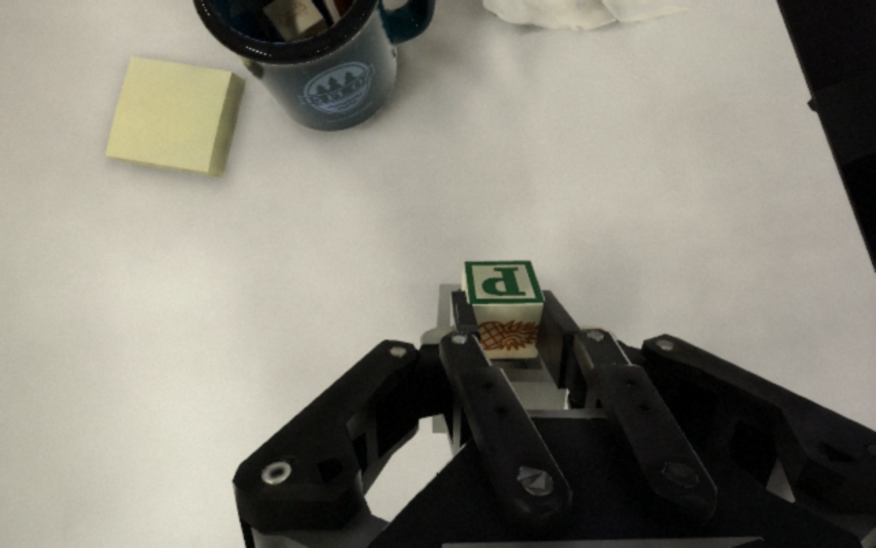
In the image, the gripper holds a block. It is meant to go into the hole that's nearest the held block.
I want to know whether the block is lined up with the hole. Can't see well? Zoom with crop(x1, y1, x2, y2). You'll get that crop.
crop(430, 270, 580, 420)
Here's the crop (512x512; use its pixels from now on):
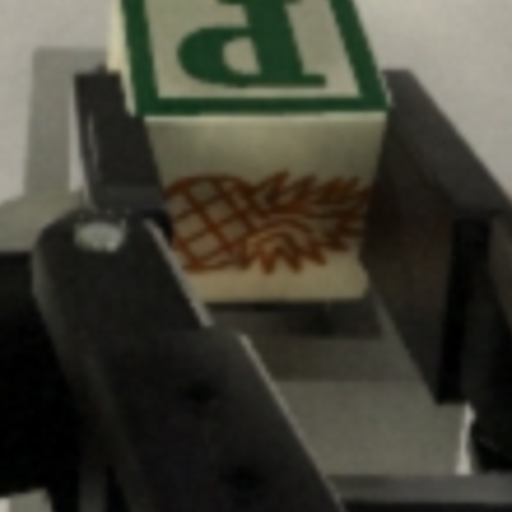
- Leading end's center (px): (226,220)
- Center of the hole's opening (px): (229,262)
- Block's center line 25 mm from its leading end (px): (242,66)
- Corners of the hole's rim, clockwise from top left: (97,199), (337,203), (385,338), (101,332)
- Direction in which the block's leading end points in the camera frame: [0.00, 0.81, 0.58]
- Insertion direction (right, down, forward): [0.00, 0.94, 0.35]
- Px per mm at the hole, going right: 7.8
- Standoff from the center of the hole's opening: 5 mm
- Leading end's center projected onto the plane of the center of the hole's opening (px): (224,256)
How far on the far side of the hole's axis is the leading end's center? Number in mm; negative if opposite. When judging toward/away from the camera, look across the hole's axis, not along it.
2
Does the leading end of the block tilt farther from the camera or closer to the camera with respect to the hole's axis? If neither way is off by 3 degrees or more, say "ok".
Farther
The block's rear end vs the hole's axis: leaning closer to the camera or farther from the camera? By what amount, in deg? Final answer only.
Closer, 15 degrees
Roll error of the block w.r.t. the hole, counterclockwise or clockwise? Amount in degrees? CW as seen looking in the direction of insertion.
Counterclockwise, 3 degrees
